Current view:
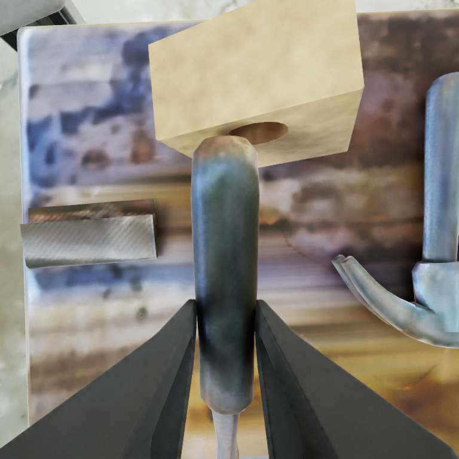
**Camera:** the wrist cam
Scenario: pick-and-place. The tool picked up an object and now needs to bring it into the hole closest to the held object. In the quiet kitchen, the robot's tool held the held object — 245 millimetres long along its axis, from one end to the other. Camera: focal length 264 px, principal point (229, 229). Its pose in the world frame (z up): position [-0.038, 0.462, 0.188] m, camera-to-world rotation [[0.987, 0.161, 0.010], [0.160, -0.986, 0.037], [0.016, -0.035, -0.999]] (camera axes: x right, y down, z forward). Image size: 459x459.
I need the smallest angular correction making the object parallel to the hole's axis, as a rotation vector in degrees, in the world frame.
[-5, -1, 5]
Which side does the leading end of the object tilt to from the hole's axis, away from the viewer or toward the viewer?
Toward
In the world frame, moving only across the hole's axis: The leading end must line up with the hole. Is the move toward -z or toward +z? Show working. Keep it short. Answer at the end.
Move to the right ≈ 13.5 mm, along [0.96, 0.25, 0.09]
Move away from the viewer ≈ 13.9 mm, along [0.09, 0.02, -1.00]
z: 13.5 × 0.09 + 13.9 × -1.0 = -12.7 mm
Answer: -z
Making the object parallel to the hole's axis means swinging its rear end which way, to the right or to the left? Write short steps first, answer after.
Leading end at (224, 141)
50 mm back along its center line: (225, 263)
If it were straight, that would be at (235, 264)
The difference has a component of 10.8 px to the left
At about 2.44 px/mm, that's 10.8 / 2.44 = 4.4 mm
Its rear end leans asin(4.4 / 50) = 5° that way, so its leading end points to the right
Answer: Right
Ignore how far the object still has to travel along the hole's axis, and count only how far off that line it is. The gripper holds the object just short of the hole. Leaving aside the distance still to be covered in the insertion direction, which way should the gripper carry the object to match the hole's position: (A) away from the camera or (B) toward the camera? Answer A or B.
A
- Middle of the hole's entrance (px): (255, 134)
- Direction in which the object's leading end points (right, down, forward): [-0.01, -1.00, -0.06]
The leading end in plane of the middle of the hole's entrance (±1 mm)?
No
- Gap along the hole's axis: 6.5 mm
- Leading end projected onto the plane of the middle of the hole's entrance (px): (223, 125)
